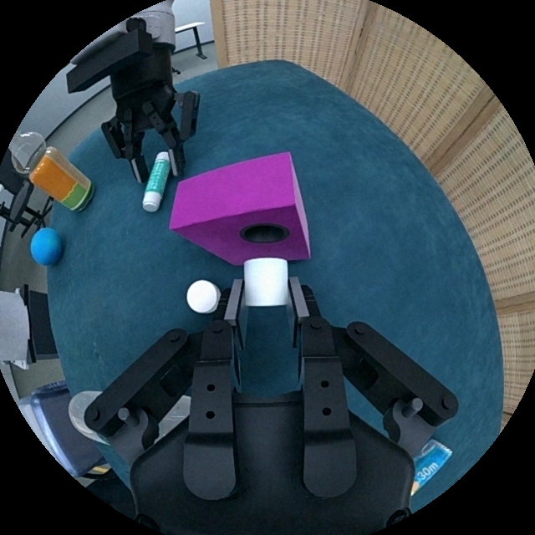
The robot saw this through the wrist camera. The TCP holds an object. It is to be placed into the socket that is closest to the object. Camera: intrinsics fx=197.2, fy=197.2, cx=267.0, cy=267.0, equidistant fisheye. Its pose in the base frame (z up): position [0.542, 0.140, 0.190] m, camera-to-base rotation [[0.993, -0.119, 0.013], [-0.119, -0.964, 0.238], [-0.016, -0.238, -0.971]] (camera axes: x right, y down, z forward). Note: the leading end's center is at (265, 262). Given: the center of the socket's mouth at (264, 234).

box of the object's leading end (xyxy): [244, 258, 286, 266]
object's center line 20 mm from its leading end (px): (266, 296)
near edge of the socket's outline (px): (264, 225)
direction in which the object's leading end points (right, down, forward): [-0.03, -0.99, 0.17]
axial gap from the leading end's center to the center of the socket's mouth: 18.7 mm
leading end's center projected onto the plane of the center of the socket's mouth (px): (265, 233)

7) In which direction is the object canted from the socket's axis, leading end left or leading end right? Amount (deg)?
0°

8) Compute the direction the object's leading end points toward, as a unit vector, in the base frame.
[0.09, 0.99, 0.07]

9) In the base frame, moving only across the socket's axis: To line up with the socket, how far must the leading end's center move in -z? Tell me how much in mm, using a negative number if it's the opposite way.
1.6

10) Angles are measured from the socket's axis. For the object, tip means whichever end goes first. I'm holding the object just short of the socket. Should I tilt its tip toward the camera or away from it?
Away from the camera.

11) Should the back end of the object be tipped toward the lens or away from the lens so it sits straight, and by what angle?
Toward the lens, 4°
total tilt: 4°
